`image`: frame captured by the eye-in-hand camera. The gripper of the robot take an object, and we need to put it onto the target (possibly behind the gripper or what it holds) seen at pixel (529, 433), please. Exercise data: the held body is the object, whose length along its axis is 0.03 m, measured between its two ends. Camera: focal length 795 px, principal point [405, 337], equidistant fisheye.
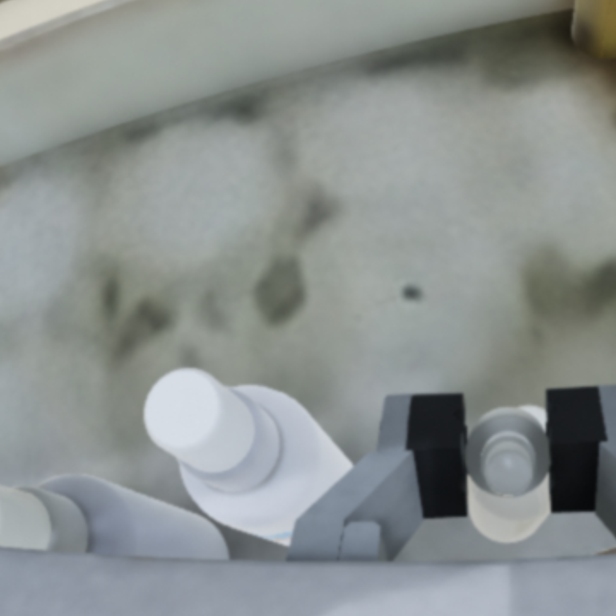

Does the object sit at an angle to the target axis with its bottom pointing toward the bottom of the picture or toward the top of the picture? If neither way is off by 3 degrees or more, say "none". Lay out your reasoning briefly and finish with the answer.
Bottom at [507, 446]
30 mm back along its center line: [508, 473]
If it were straight, that would be at [514, 410]
The difference has a component of 60.5 px toward the bottom of the picture
At about 6.14 px/mm, that's 60.5 / 6.14 = 9.9 mm
Its back end leans asin(9.9 / 30) = 19° that way, so its bottom points toward the top of the picture
Final answer: up
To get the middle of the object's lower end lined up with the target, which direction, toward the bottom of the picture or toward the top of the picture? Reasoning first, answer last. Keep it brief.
Bottom at [507, 446], target at [529, 433]
Gap along the axis ≈ 2.7 mm
Pushed straight on, it lands at [507, 449]
Its miss has a component of 15.7 px toward the bottom of the picture
Scale that way ≈ 4.89 px/mm
Offset = 15.7 / 4.89 = 3.2 mm
Final answer: up
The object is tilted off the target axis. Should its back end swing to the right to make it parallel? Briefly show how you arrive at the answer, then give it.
Bottom at [507, 446]
30 mm back along its center line: [508, 473]
If it were straight, that would be at [514, 410]
The difference has a component of 8.0 px to the left
At about 6.26 px/mm, that's 8.0 / 6.26 = 1.3 mm
Its back end leans asin(1.3 / 30) = 2° that way, so its bottom points to the right
Final answer: yes
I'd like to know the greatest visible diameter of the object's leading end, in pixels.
80 px
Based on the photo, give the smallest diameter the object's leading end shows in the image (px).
78 px
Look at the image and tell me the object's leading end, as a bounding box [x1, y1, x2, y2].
[468, 407, 547, 485]
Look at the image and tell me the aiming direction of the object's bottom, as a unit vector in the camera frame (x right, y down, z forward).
[0.12, 0.00, 0.99]
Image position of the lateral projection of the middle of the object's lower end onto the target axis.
[530, 430]
